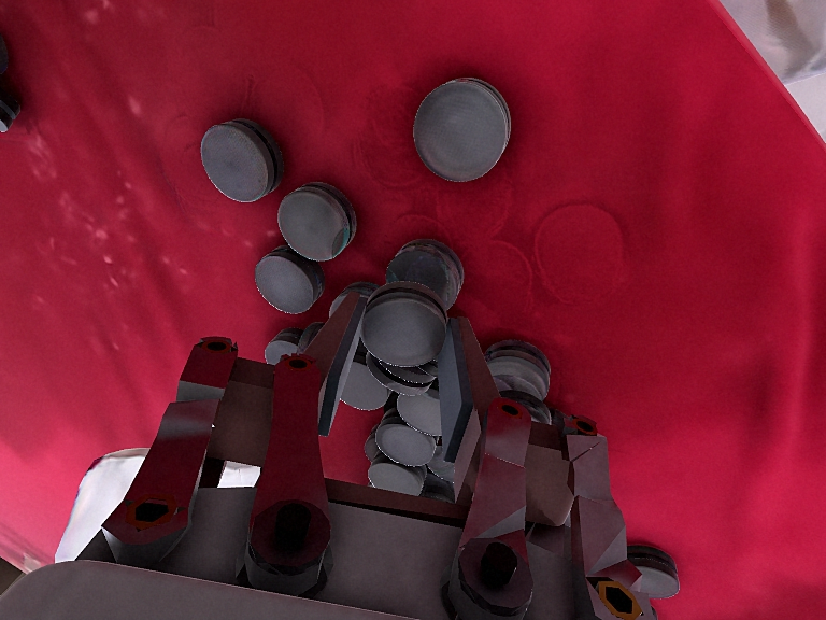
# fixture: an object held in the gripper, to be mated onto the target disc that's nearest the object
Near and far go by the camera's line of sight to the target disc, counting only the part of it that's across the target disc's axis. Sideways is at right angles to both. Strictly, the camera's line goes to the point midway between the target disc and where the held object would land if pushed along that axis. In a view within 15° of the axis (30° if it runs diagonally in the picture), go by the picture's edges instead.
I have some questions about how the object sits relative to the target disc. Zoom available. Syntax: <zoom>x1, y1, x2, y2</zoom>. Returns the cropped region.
<zoom>340, 230, 490, 380</zoom>
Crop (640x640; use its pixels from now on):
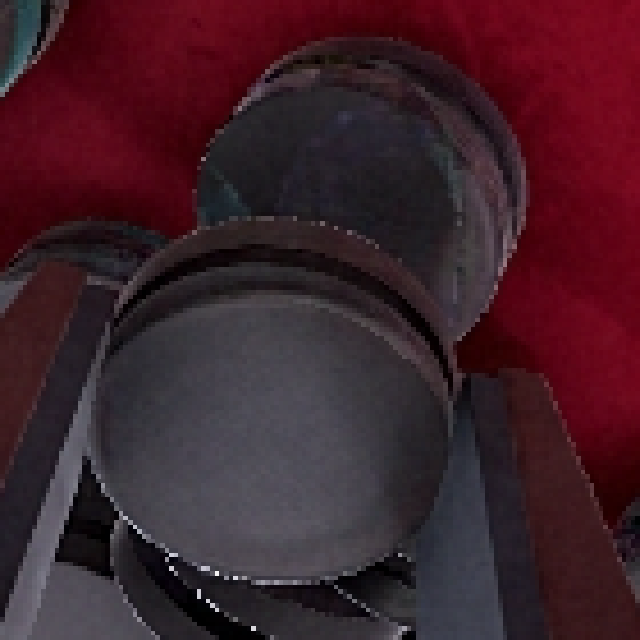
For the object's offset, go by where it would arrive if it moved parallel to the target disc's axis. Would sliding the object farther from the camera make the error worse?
Yes
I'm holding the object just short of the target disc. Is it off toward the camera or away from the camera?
It's off away from the camera.
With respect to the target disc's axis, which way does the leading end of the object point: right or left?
left
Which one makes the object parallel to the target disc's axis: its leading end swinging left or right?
right
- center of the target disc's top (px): (343, 234)
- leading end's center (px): (281, 362)
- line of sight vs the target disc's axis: 35 deg
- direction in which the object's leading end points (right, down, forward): [0.10, -0.59, 0.80]
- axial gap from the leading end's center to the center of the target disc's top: 21 mm
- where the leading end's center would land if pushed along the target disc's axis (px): (344, 254)
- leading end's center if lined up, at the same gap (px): (280, 341)
